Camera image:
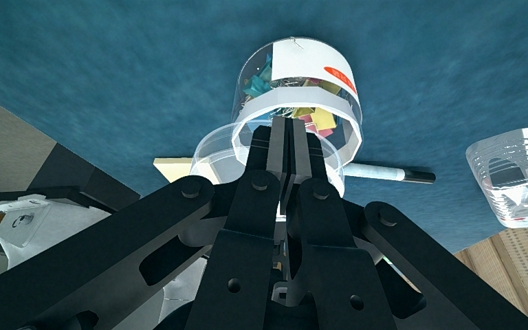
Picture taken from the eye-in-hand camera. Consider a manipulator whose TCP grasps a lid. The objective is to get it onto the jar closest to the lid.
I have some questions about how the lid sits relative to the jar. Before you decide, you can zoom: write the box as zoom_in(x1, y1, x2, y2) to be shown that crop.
zoom_in(60, 0, 380, 320)
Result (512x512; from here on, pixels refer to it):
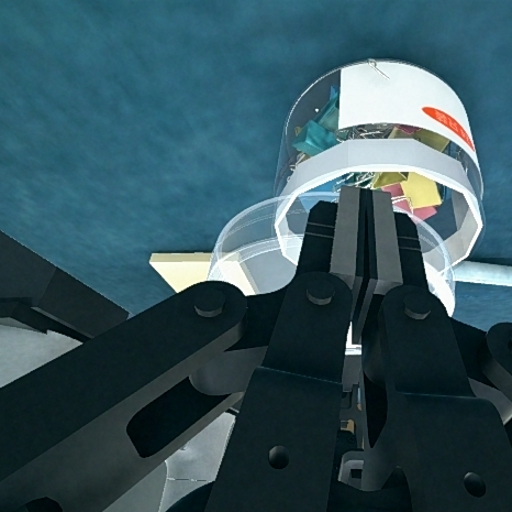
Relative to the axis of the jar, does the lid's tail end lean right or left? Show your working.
Leading end at (331, 273)
10 mm back along its center line: (330, 292)
If it were straight, that would be at (330, 293)
The difference has a component of 0.7 px left
At about 2.32 px/mm, that's 0.7 / 2.32 = 0.3 mm
Its tail end leans asin(0.3 / 10) = 2° that way, so its leading end points right
So: left
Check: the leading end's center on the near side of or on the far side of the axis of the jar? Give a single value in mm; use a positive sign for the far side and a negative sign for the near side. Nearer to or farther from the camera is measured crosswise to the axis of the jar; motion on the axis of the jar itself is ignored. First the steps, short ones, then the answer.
Leading end at (331, 273), jar at (374, 241)
Gap along the axis ≈ 16.8 mm
Pushed straight on, it lands at (333, 242)
Its miss has a component of 1.0 px to the far side
Scale that way ≈ 1.25 px/mm
Offset = 1.0 / 1.25 = 0.8 mm
So: 0.8
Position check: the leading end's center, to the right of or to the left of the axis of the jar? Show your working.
Leading end at (331, 273), jar at (374, 241)
Gap along the axis ≈ 16.8 mm
Pushed straight on, it lands at (333, 242)
Its miss has a component of 41.6 px left
Scale that way ≈ 2.16 px/mm
Offset = 41.6 / 2.16 = 19.3 mm
So: left
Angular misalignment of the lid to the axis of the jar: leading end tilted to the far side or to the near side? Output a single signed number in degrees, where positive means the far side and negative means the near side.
2
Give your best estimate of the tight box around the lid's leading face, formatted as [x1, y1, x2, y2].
[216, 191, 450, 322]
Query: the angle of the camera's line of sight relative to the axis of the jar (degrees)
55
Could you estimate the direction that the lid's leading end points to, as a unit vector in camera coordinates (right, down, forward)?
[0.08, -0.83, 0.56]
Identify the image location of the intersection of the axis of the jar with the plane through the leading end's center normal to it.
(375, 272)
